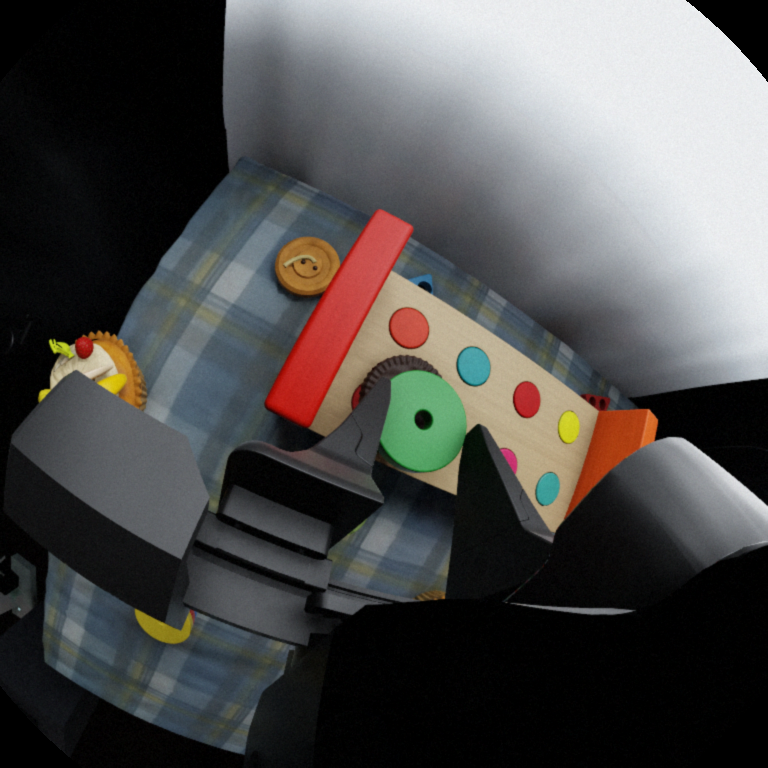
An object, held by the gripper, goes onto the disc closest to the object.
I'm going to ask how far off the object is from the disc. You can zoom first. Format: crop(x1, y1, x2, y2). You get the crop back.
crop(290, 280, 520, 510)
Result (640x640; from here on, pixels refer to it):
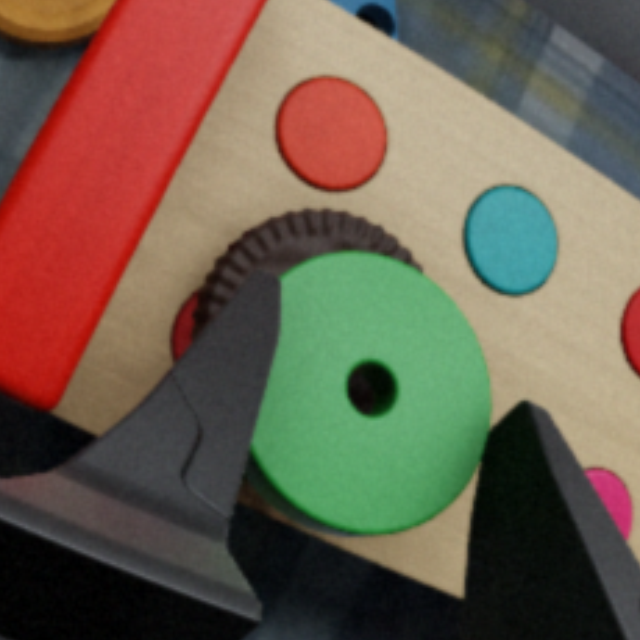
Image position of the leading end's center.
[349, 398]
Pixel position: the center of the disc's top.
[328, 338]
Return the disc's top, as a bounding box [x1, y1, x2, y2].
[203, 212, 443, 465]
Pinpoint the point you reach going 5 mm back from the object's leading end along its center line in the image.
[364, 392]
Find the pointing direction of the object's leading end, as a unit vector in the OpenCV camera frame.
[-0.35, 0.27, 0.90]
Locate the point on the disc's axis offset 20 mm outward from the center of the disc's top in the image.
[374, 333]
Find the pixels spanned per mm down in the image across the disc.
5.8
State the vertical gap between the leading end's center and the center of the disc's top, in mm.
16.0 mm
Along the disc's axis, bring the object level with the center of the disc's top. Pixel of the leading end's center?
[315, 395]
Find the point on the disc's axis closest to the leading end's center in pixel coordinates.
[364, 334]
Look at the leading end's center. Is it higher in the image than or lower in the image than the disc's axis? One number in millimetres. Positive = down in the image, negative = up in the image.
9.9
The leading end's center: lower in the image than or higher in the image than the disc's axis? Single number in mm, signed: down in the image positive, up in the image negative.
9.9
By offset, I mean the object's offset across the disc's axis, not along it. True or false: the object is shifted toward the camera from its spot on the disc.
True
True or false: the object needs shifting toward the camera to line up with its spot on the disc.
False
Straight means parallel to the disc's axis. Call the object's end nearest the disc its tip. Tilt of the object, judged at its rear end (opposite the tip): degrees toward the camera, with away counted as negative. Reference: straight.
-5°
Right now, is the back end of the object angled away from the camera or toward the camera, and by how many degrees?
Away from the camera, 5 degrees
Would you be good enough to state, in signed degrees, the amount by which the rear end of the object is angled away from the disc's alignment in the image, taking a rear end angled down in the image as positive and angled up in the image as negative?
-11°
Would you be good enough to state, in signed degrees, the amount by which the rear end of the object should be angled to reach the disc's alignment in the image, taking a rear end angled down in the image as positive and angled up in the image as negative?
+11°
